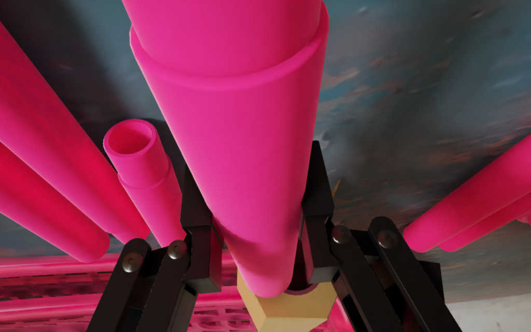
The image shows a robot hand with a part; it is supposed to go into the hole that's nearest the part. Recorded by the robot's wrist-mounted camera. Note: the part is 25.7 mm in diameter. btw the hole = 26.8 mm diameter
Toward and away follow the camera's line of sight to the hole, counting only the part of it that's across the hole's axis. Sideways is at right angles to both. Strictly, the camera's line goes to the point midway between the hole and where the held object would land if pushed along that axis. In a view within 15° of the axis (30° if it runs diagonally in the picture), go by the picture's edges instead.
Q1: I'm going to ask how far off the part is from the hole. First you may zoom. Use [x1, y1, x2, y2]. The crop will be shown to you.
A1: [160, 152, 340, 332]
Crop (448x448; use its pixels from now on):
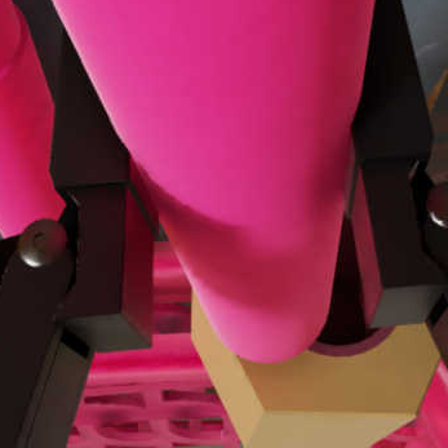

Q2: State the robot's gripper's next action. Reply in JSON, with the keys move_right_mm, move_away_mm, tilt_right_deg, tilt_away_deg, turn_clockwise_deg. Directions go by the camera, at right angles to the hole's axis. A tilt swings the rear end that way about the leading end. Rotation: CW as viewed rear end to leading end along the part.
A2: {"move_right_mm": 11.4, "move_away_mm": 10.1, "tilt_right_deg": 5, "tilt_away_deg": 5, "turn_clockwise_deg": 0}

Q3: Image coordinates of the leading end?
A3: (267, 297)

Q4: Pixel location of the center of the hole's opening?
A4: (334, 279)

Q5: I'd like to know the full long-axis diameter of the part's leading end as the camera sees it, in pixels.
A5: 128 px

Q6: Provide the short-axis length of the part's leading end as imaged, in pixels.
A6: 123 px

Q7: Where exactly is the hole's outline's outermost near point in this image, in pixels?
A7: (311, 339)

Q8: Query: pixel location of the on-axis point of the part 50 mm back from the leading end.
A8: (256, 222)

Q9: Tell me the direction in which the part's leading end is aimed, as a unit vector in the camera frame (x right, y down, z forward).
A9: [0.04, 0.52, 0.86]

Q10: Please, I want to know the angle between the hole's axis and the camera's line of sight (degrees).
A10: 19°

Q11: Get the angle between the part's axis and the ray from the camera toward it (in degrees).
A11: 13°

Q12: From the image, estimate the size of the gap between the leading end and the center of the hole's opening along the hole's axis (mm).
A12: 1.8 mm

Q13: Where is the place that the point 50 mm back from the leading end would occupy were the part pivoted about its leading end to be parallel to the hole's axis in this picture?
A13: (295, 207)

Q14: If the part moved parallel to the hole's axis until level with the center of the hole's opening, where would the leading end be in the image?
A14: (267, 299)

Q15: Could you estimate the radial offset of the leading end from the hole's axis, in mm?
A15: 15.3 mm
